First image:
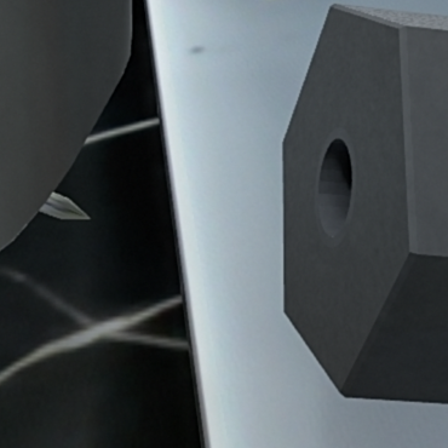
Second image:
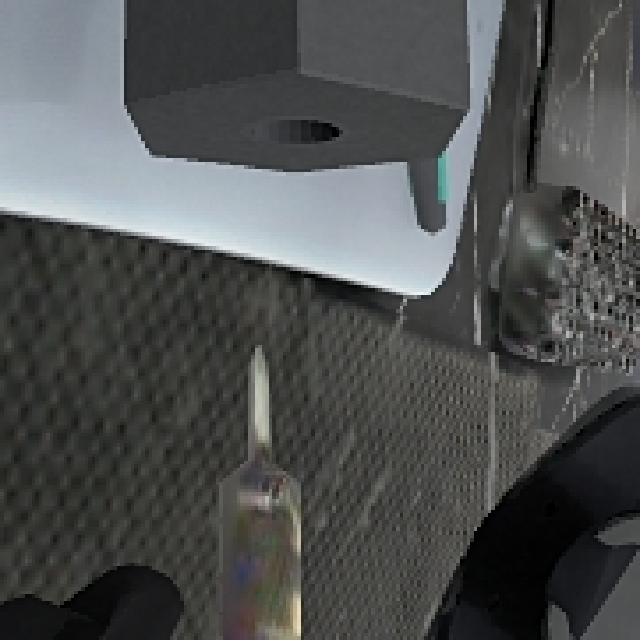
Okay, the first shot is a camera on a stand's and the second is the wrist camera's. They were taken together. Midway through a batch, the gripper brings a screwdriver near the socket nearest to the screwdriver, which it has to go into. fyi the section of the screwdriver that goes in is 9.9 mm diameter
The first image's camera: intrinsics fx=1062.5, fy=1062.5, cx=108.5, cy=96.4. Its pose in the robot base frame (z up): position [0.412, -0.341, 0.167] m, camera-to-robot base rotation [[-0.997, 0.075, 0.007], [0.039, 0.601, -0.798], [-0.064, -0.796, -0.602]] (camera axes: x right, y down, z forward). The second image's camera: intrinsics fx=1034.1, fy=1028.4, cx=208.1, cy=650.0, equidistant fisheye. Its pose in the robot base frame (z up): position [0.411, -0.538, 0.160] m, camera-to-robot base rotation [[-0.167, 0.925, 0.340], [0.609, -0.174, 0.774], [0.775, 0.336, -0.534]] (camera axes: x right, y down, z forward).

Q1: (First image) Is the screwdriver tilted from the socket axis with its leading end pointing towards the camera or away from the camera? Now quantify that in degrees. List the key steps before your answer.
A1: If it were straight, the screwdriver would be seen about 83° from end-on
It's seen about 87° from end-on
Its back end leans 87 - 83 = 4° away from the camera, so its leading end points towards the camera
So: 4° towards
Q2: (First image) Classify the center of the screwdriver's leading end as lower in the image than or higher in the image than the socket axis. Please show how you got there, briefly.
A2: Leading end at (90, 218), socket at (334, 187)
Gap along the axis ≈ 26.9 mm
Pushed straight in, it lands at (320, 237)
Its miss has a component of 51.4 px down in the image
Scale that way ≈ 8.78 px/mm
Offset = 51.4 / 8.78 = 5.9 mm
So: Lower
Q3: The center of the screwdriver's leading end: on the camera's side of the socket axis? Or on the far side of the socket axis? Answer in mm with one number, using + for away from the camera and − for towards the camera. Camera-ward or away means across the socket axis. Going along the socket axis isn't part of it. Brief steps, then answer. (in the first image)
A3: The first image: leading end at (90, 218), socket at (334, 187)
The second image: leading end at (258, 342), socket at (296, 132)
Let g be the gap along the axis, d the offset away from the first image's camera, and s the offset downward in the first image
s ≈ 5.8 mm
In the first image it looks 26.5 mm out along the axis: 0.94 g + 0.33 d - 0.01 s = 26.5
In the second image it looks -5.0 mm across the axis (right is positive): -0.96 d - 0.27 s = -5.0
Solving: g = 27.0 mm, d = 3.6 mm
So: +3.6
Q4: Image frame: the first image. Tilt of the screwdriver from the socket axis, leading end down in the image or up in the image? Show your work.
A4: Leading end at (90, 218)
10 mm back along its center line: (7, 186)
If it were straight, that would be at (2, 211)
The difference has a component of 25.0 px up in the image
At about 8.98 px/mm, that's 25.0 / 8.98 = 2.8 mm
Its back end leans asin(2.8 / 10) = 16° that way, so its leading end points down in the image
So: Down
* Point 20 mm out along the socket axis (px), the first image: (160, 172)
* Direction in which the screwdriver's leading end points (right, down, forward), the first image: [0.93, 0.36, 0.03]
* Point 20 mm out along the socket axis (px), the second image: (297, 285)
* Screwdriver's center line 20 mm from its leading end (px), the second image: (259, 494)
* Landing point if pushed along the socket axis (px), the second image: (258, 141)
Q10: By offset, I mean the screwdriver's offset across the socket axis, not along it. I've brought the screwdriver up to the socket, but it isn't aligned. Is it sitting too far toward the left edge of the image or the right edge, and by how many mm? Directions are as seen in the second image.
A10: The left edge, 4.9 mm
